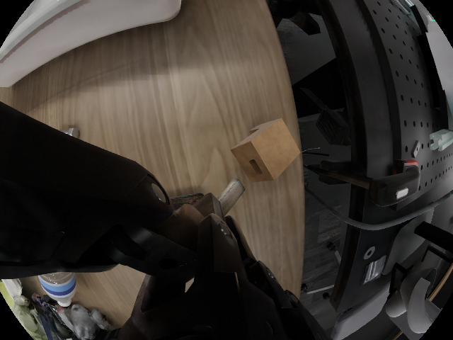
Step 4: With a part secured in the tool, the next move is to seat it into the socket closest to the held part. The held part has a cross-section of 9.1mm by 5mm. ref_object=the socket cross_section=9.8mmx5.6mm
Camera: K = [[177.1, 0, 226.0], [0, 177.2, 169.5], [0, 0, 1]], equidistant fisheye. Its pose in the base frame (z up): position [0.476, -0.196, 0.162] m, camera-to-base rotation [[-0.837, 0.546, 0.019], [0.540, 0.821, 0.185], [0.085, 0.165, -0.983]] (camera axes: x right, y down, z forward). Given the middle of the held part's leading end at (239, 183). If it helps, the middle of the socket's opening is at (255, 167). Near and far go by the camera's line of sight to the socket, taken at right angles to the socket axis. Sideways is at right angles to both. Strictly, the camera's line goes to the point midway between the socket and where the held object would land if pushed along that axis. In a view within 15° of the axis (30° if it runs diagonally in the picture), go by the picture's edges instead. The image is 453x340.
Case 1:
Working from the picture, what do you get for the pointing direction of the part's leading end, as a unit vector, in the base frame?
[-0.85, -0.15, -0.50]

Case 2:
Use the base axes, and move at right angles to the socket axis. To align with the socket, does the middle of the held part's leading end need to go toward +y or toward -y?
-y

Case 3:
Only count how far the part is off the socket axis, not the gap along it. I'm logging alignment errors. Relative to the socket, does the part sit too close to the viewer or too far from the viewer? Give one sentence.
It sits too far from the viewer.

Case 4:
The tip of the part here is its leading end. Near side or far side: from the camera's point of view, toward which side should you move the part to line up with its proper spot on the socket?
Near side

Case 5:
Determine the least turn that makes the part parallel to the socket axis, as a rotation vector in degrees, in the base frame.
[4, 3, -8]

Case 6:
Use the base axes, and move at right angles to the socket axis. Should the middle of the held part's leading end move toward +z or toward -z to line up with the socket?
+z

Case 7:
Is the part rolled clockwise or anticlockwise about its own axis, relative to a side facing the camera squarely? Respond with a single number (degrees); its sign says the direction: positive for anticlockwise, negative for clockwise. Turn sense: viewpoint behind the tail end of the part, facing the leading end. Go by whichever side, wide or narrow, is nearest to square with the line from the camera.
-34.1

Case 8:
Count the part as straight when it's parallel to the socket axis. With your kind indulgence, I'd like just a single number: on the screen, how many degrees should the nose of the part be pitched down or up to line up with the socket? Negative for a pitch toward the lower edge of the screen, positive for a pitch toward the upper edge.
-9.3°

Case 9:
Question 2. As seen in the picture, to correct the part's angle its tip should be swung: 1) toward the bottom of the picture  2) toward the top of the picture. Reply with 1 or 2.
1

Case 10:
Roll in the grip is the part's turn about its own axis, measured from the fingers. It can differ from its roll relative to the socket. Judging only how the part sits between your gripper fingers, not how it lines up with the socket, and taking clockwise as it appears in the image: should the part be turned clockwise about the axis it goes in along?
No

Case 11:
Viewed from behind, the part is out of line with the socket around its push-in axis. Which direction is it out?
Clockwise

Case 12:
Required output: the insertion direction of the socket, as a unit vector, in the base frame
[-0.89, 0.00, -0.45]

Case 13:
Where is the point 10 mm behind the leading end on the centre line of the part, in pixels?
(229, 196)

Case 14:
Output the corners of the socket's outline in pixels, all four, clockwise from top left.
(248, 160), (254, 159), (263, 173), (257, 174)

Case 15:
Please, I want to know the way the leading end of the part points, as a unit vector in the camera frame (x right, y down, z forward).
[0.59, -0.67, 0.45]

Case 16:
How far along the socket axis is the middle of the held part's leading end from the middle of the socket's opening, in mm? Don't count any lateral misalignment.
9.9 mm

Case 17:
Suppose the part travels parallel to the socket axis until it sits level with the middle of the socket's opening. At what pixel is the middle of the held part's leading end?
(250, 174)

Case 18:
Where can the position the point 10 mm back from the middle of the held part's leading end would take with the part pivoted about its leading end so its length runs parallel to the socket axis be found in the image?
(227, 194)
